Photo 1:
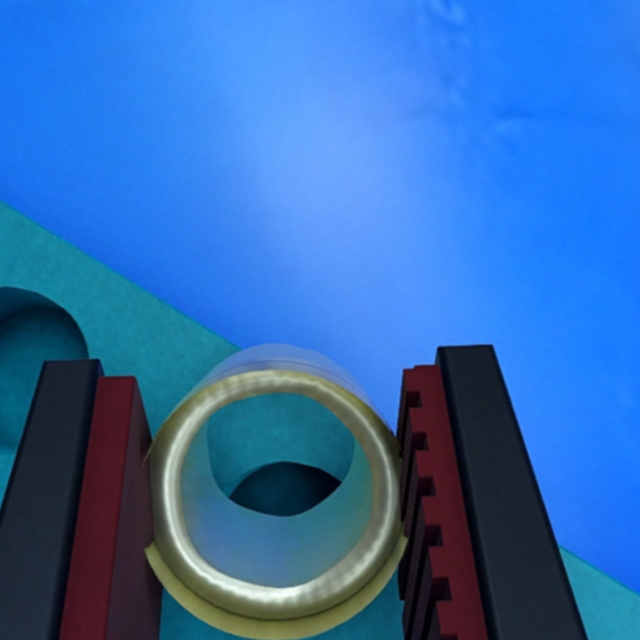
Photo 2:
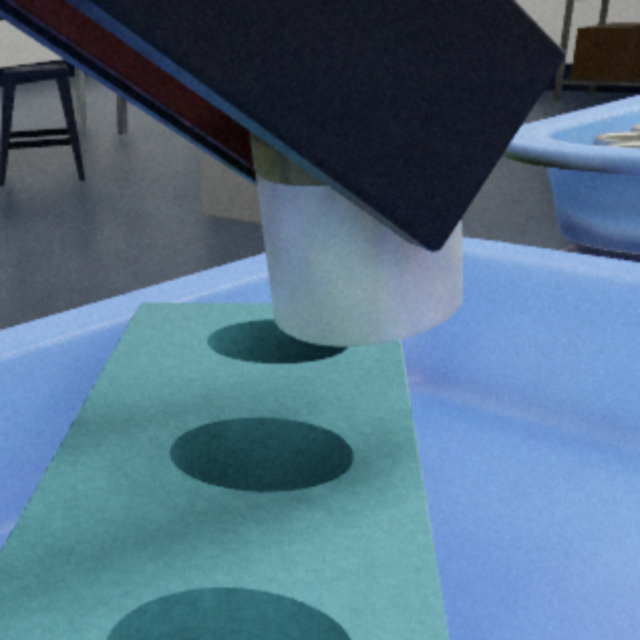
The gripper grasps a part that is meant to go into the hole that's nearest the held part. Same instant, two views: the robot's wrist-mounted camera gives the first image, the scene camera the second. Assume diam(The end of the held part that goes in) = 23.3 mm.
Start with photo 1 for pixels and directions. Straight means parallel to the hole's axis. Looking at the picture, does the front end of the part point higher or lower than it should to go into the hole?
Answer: higher
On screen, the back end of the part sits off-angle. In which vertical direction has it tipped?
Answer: Down
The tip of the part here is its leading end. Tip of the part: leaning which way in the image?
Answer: Left
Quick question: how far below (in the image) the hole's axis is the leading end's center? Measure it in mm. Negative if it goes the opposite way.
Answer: -14.4
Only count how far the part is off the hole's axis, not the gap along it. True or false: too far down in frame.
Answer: False
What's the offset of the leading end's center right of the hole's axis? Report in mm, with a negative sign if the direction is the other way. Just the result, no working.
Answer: 0.2
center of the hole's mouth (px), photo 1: [287, 549]
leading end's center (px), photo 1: [280, 441]
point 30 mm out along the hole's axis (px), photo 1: [269, 582]
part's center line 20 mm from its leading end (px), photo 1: [276, 480]
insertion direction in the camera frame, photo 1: [0.04, 0.11, 0.99]
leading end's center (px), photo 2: [366, 305]
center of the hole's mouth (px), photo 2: [261, 451]
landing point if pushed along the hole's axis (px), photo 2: [357, 433]
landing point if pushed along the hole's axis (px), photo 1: [288, 443]
